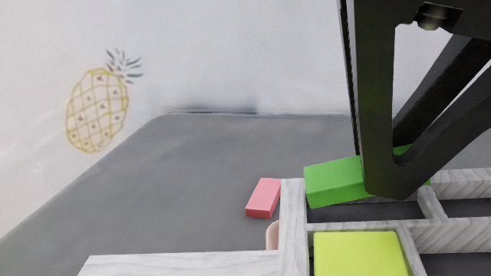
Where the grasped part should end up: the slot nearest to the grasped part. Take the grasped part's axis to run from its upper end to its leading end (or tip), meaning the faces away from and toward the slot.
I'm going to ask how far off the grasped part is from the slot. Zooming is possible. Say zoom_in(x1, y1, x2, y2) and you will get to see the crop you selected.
zoom_in(261, 46, 491, 276)
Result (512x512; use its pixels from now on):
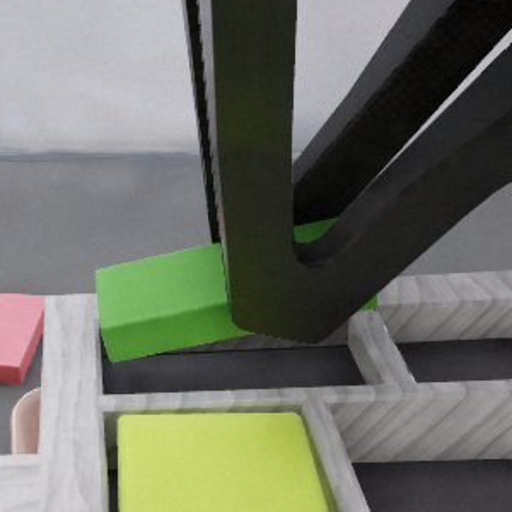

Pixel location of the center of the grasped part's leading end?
(230, 305)

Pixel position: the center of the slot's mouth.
(230, 349)

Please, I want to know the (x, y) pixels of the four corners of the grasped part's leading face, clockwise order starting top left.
(103, 302), (344, 249), (380, 309), (110, 365)

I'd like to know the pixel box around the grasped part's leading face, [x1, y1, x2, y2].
[103, 249, 380, 365]

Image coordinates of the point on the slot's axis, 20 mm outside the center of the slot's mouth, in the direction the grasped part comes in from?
(230, 249)

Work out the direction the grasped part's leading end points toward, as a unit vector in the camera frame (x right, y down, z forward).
[0.30, 0.86, 0.41]

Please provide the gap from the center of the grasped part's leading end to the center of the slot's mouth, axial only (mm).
8.7 mm

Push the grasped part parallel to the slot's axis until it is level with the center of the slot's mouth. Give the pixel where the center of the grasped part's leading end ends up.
(230, 348)

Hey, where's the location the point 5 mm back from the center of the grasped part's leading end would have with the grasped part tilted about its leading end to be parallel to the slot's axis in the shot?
(230, 280)

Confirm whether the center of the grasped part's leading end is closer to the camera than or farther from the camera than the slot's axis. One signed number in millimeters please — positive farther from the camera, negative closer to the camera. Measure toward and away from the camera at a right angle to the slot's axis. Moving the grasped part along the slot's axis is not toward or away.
0.3

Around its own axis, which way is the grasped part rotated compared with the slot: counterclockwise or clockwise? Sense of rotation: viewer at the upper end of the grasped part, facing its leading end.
Counterclockwise

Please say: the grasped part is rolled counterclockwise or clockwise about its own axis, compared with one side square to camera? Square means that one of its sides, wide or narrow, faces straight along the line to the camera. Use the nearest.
Counterclockwise

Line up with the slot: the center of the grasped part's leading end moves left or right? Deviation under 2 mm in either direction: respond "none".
none

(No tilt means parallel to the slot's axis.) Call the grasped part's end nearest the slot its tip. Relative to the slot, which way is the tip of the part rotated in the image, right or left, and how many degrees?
Right, 10 degrees

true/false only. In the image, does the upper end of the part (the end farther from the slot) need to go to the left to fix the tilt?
false
